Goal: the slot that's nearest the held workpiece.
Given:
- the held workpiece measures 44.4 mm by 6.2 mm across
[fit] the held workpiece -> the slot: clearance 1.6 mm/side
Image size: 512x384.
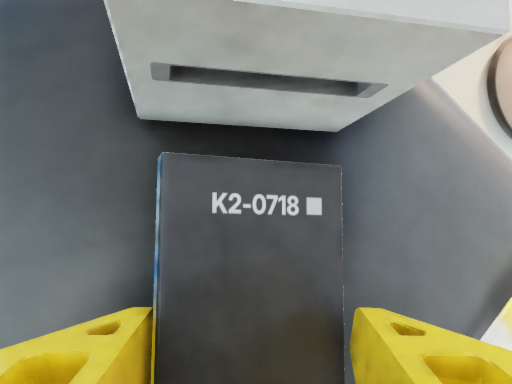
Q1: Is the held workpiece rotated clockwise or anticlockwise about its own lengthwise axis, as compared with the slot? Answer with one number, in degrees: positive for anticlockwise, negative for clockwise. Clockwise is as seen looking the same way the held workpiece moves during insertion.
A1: -9
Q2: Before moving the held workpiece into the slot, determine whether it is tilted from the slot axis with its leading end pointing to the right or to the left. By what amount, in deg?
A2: 0°
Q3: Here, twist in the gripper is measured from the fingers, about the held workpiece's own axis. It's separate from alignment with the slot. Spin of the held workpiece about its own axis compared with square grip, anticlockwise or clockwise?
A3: clockwise
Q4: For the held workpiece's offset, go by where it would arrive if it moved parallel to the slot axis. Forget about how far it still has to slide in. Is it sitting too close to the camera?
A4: No
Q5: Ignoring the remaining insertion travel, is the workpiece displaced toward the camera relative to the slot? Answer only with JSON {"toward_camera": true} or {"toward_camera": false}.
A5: {"toward_camera": false}
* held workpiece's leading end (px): [254, 160]
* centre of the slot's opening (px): [271, 82]
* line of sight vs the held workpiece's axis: 80°
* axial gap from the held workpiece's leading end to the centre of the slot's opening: 18.7 mm
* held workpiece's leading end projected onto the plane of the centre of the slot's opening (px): [255, 84]
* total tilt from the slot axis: 1°
